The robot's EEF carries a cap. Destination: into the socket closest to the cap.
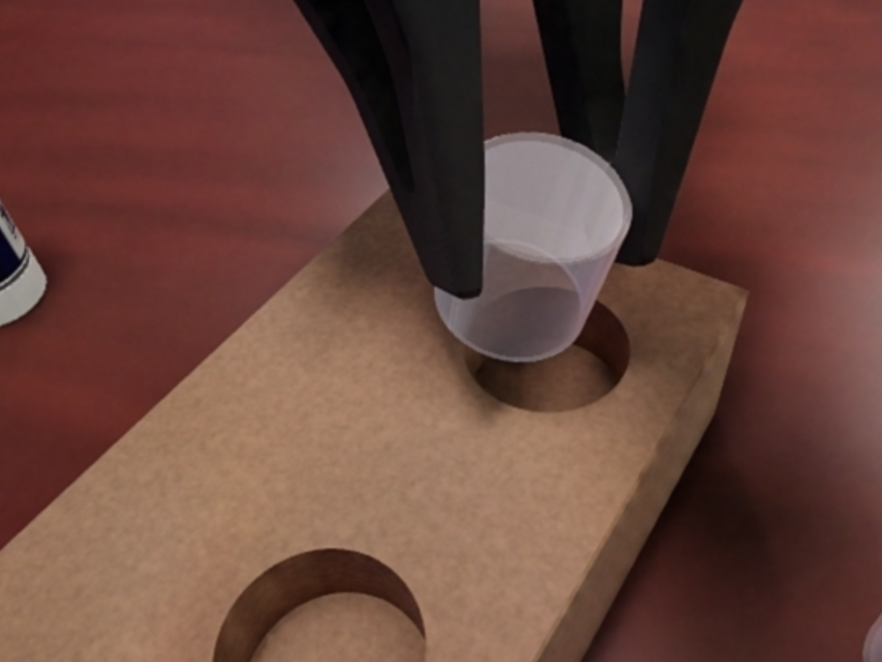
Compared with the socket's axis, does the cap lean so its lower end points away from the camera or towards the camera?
away
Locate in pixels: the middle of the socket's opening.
[545, 345]
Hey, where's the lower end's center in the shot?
[510, 297]
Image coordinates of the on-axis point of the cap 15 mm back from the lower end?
[529, 237]
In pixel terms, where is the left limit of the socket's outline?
[462, 344]
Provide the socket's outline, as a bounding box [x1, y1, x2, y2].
[462, 286, 629, 412]
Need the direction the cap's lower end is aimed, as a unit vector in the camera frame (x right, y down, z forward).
[-0.09, 0.58, 0.81]
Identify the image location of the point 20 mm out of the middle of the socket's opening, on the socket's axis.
[547, 261]
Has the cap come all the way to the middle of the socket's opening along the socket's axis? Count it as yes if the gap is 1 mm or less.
no
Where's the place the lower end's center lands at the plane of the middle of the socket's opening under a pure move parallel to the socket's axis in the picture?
[511, 344]
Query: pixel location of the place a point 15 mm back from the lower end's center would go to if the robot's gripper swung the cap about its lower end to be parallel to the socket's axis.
[509, 227]
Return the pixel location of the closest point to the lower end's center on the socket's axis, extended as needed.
[546, 297]
